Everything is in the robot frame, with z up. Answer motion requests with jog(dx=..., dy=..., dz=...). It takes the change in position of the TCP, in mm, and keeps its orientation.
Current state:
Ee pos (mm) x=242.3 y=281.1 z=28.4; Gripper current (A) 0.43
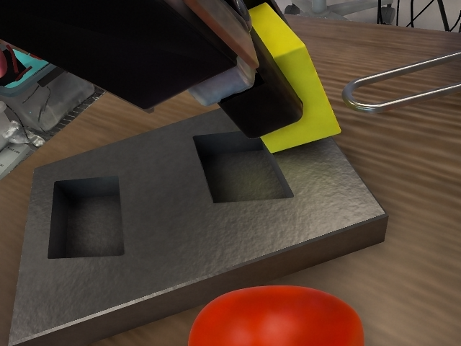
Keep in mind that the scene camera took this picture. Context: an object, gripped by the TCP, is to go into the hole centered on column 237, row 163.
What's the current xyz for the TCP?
x=242.3 y=281.1 z=28.4
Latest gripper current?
0.43 A
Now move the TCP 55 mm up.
jog(dx=0.0, dy=0.0, dz=55.0)
